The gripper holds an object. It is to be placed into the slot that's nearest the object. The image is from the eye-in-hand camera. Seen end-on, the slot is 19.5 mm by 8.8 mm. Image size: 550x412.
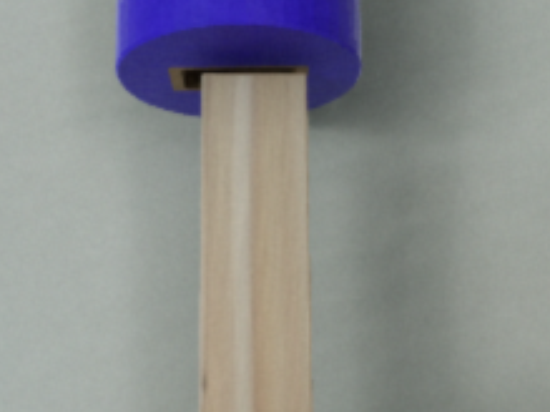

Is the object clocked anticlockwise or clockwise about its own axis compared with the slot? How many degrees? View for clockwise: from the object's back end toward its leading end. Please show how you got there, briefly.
Across its leading end, its midline runs from x=202, y=79 to x=305, y=79
Matched to the slot, that would run from x=202, y=79 to x=305, y=79
So it's rolled about 0°
Answer: 0°
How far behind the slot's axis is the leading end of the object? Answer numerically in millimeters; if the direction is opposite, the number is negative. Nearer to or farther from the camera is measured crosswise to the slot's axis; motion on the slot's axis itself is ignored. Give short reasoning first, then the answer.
Leading end at x=254, y=79, slot at x=238, y=79
Gap along the axis ≈ 2.7 mm
Pushed straight in, it lands at x=253, y=63
Its miss has a component of 14.8 px toward the viewer
Scale that way ≈ 2.33 px/mm
Offset = 14.8 / 2.33 = 6.4 mm
Answer: -6.4
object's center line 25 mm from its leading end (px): x=254, y=227
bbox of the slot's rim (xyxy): [180, 68, 296, 89]
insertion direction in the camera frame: [-0.01, -0.98, 0.18]
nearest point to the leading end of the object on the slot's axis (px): x=238, y=93
